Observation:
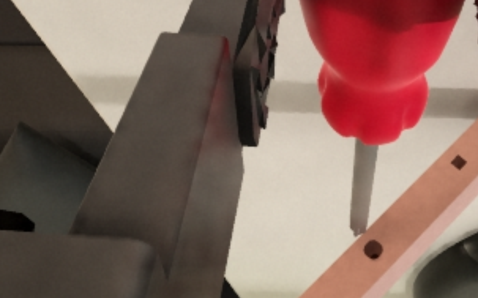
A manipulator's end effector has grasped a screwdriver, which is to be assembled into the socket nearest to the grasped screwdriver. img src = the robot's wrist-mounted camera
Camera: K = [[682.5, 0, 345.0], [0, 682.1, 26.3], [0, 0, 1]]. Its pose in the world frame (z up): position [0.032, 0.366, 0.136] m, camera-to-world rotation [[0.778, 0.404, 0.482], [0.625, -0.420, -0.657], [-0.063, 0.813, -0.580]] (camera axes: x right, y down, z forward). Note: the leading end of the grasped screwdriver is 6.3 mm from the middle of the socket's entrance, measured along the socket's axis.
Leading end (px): (357, 233)
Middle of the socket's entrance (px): (373, 249)
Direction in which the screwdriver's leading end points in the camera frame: [-0.02, 0.56, 0.83]
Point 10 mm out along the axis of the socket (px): (371, 239)
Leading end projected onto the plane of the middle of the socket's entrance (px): (358, 240)
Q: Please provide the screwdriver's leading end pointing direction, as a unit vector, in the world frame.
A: [0.61, -0.79, -0.02]
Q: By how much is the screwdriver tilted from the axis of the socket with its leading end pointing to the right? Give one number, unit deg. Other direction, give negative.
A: -6
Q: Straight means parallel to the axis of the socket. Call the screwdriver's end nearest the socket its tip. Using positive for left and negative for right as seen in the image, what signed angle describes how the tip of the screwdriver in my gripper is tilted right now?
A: 6°
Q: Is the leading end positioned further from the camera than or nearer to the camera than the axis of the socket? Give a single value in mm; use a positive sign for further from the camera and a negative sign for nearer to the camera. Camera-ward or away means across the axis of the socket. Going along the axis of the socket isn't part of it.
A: 4
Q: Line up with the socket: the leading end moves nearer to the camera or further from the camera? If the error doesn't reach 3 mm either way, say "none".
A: Nearer
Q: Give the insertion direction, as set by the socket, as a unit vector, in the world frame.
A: [0.69, -0.72, 0.00]
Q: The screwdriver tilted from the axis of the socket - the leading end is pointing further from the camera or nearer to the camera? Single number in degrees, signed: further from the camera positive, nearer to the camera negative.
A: 3
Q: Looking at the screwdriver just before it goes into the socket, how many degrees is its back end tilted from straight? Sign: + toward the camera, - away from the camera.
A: +3°
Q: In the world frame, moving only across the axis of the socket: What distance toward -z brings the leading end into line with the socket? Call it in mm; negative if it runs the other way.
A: -3
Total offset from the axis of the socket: 6 mm
